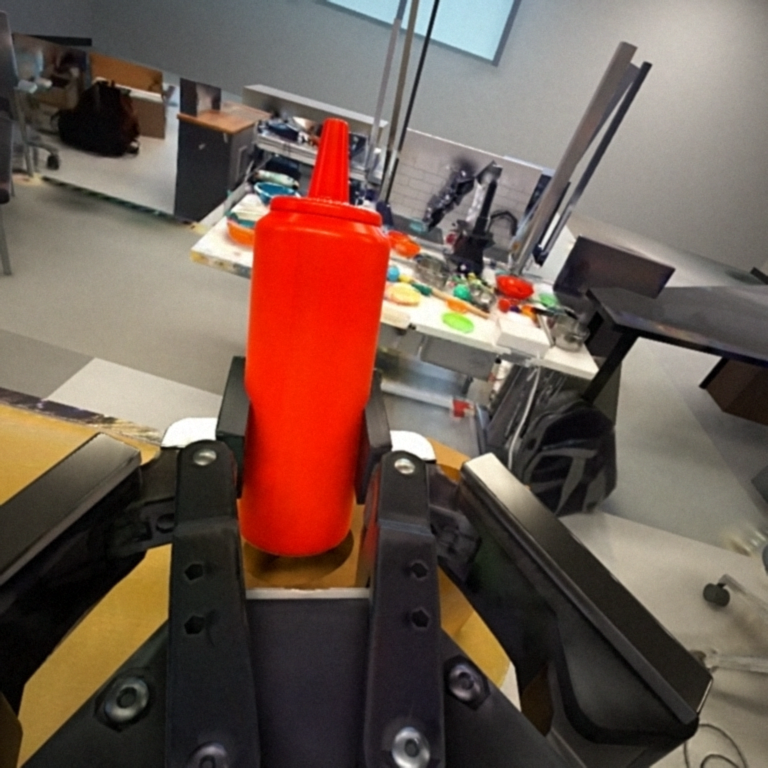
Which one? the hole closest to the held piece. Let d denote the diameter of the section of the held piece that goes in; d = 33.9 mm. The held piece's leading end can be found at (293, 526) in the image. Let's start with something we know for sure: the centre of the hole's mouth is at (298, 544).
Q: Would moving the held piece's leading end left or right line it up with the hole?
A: Right

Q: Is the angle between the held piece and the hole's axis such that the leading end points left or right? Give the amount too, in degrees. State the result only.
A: 11° left

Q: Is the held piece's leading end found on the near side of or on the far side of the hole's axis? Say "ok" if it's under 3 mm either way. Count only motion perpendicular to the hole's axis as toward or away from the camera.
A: Near side

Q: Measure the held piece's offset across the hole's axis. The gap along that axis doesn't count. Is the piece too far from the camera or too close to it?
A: Too close to the camera, by 5.6 mm.

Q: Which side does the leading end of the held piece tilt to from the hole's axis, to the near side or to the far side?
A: Near side

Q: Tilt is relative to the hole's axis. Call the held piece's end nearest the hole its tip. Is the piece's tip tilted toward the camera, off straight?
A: Yes.

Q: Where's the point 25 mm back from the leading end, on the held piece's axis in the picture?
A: (301, 449)

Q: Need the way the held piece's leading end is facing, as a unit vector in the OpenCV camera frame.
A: [-0.14, 0.96, 0.26]

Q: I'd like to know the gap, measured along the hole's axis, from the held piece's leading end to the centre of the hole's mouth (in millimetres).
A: 11.2

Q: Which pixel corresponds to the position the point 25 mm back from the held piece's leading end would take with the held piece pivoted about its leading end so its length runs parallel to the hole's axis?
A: (285, 451)

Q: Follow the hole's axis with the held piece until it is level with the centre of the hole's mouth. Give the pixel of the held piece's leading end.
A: (296, 556)
